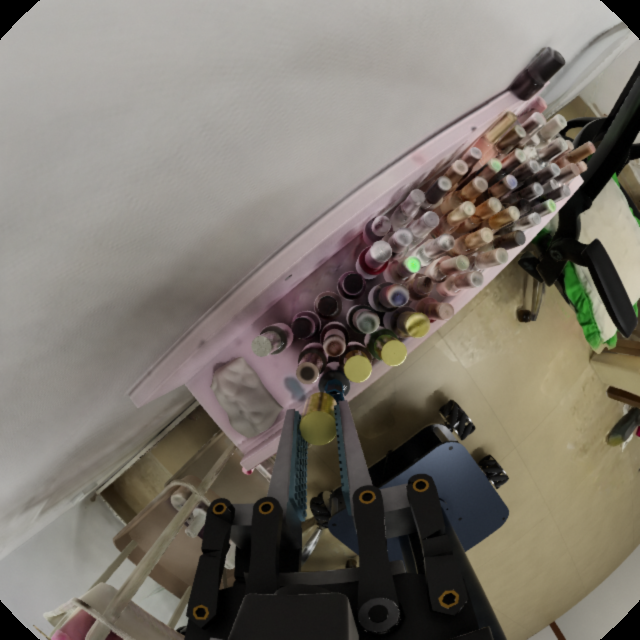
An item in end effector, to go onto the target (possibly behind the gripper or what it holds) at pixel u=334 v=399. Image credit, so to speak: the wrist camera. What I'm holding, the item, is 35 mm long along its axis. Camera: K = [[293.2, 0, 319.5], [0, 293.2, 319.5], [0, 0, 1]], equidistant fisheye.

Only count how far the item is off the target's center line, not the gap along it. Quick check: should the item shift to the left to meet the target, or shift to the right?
It should shift to the right.

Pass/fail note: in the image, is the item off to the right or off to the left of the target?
Off to the left

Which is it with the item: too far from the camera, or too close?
Too close to the camera, 5.2 mm.

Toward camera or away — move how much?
5.2 mm away from the camera.

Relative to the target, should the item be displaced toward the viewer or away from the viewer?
Away from the viewer
